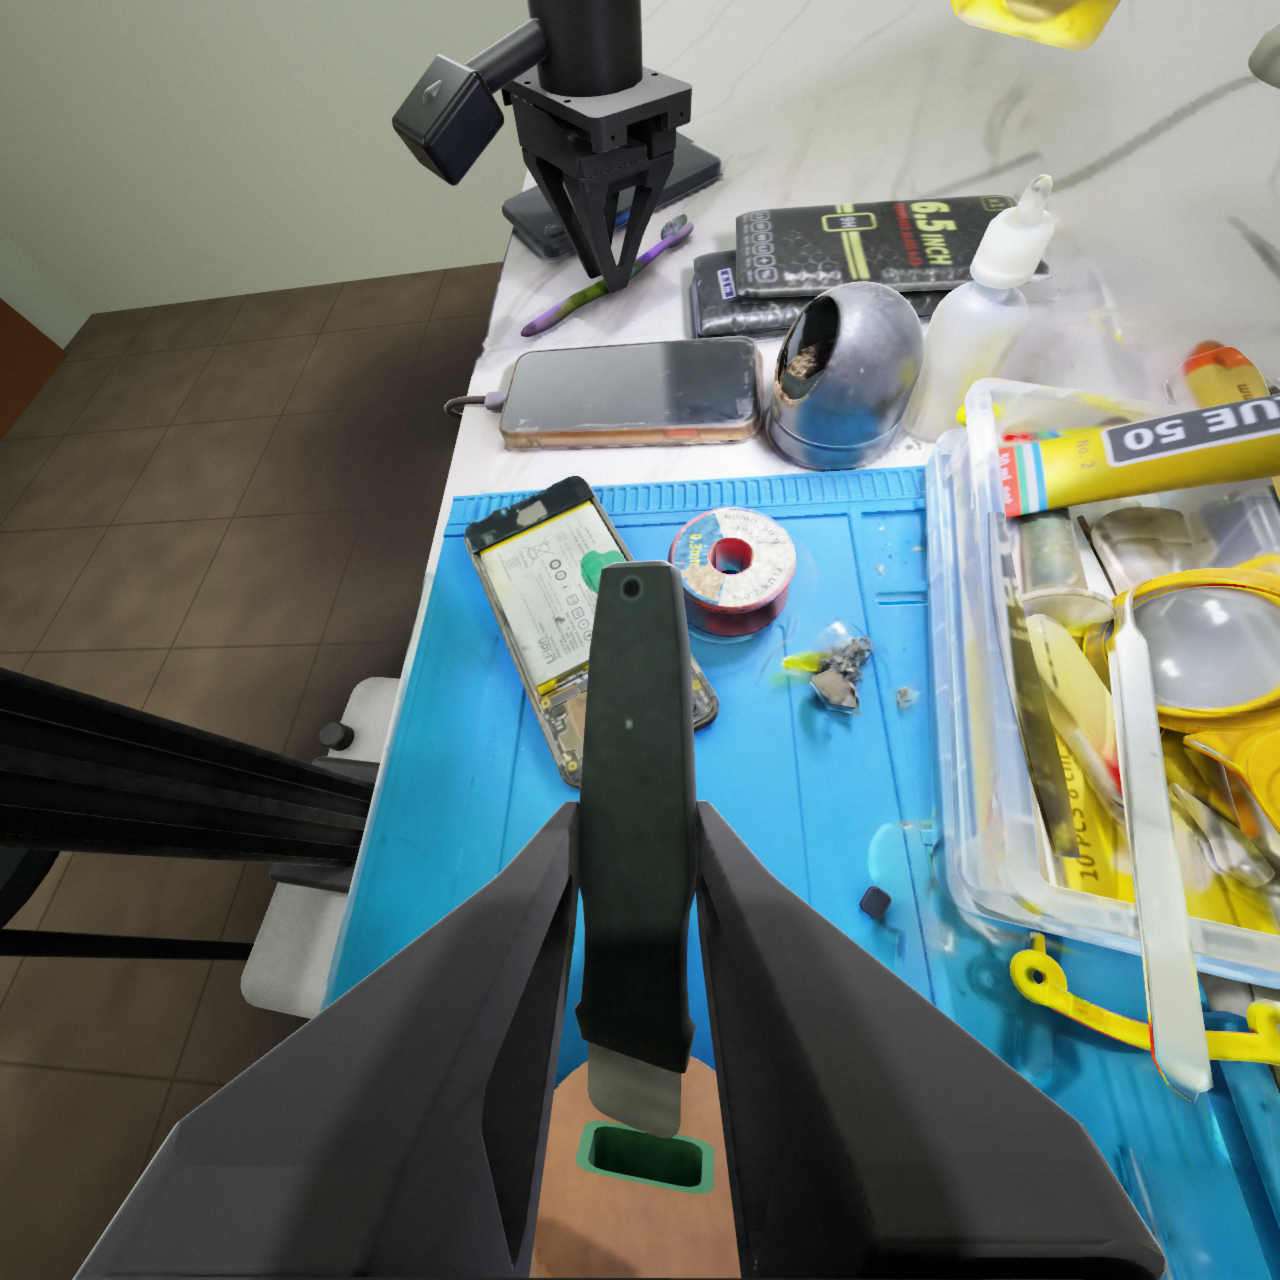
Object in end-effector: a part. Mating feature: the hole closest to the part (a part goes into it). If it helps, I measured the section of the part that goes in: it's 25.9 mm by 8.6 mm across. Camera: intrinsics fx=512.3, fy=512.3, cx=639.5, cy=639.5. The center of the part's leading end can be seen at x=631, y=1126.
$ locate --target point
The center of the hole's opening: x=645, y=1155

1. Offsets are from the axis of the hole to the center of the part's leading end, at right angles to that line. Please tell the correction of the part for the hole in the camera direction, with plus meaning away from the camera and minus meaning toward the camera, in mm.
+10.6 mm

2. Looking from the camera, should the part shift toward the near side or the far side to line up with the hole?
Far side

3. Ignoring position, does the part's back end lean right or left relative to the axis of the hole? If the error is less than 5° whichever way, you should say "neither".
neither

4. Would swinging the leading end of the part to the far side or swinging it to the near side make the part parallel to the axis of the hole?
Far side

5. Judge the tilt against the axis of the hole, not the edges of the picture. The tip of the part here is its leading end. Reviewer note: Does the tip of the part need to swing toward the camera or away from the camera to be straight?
The tip needs to swing 8° away from the camera.

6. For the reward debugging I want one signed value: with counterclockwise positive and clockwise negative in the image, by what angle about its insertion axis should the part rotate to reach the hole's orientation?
13°

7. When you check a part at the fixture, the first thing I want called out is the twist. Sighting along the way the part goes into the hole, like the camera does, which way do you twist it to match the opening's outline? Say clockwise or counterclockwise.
counterclockwise

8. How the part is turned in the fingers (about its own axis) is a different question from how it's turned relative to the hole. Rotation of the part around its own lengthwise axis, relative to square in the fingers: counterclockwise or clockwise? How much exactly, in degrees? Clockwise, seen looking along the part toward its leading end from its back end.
22° clockwise

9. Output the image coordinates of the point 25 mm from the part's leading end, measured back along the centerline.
x=634, y=1008

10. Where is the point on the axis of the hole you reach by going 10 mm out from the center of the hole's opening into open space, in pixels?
x=646, y=1119

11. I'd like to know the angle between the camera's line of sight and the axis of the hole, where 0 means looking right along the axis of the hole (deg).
37

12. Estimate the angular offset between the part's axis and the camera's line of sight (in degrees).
47

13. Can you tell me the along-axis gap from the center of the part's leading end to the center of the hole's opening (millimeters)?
21.3

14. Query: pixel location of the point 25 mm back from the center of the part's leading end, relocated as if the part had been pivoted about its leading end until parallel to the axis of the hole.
x=632, y=1022

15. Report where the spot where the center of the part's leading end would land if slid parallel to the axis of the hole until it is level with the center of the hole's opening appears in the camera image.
x=631, y=1209

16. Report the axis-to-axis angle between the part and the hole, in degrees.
8
